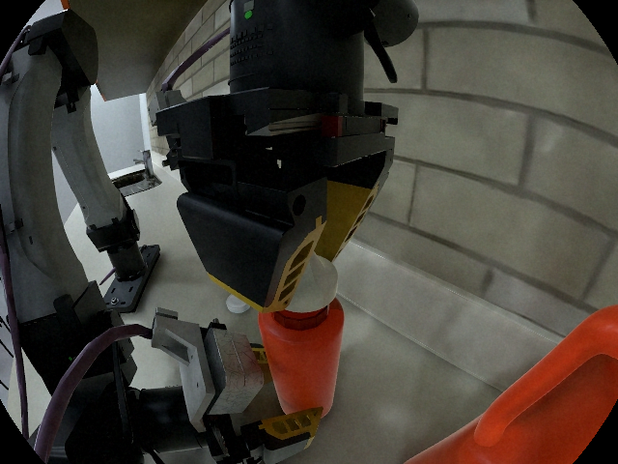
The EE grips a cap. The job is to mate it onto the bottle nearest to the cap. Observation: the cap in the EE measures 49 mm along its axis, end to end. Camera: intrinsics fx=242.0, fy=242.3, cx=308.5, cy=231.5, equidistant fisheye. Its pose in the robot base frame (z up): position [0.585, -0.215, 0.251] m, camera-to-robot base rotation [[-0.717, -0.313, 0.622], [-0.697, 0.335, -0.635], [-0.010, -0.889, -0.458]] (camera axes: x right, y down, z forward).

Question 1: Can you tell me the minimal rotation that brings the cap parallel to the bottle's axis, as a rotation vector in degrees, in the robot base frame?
[2, 1, 0]

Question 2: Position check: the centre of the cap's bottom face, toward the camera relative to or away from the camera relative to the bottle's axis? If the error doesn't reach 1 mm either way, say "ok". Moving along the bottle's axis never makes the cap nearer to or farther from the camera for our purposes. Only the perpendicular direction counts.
Away
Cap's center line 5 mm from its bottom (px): (302, 282)
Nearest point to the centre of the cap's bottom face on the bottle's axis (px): (299, 294)
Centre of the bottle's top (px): (300, 298)
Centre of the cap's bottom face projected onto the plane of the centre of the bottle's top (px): (303, 292)
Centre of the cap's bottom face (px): (303, 288)

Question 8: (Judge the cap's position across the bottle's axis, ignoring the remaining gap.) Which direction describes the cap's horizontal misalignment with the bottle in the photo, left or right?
Right

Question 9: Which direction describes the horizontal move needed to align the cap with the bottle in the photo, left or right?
Left
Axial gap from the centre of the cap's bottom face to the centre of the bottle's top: 3 mm
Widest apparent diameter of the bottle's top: 58 px
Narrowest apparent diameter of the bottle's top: 39 px

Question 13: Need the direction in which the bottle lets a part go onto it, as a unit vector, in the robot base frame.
[0.00, 0.00, -1.00]
